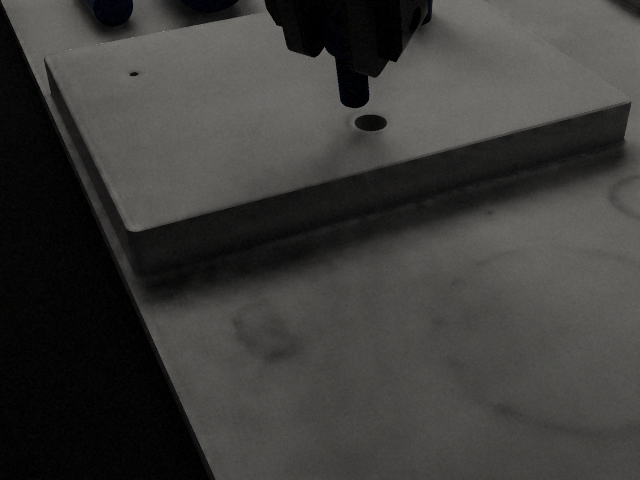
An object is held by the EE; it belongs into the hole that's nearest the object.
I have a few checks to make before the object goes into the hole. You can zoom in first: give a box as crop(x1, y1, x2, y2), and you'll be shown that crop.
crop(310, 60, 410, 160)
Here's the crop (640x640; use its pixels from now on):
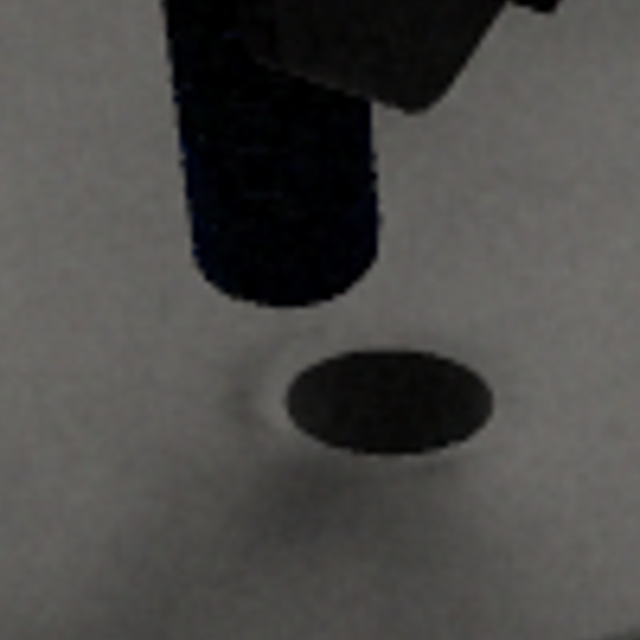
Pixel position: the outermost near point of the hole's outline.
(389, 452)
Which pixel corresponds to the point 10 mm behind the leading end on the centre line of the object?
(269, 76)
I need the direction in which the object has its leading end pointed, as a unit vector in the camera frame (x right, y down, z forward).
[0.11, 0.60, 0.79]
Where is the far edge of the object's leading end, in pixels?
(287, 182)
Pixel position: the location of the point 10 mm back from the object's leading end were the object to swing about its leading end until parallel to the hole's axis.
(290, 39)
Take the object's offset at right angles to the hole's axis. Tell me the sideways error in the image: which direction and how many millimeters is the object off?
Left, 5 mm
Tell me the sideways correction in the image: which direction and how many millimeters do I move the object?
Right, 5 mm
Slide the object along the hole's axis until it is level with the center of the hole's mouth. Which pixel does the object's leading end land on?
(286, 391)
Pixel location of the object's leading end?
(288, 249)
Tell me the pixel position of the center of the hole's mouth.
(389, 399)
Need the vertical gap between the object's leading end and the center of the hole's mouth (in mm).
7 mm
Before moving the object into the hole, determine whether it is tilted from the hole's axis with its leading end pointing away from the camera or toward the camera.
Away
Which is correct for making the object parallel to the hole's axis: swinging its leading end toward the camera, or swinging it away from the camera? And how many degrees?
Toward, 16°
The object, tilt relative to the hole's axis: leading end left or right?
Right
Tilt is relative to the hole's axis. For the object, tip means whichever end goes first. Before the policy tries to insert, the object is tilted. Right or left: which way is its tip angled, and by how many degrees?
Right, 5 degrees
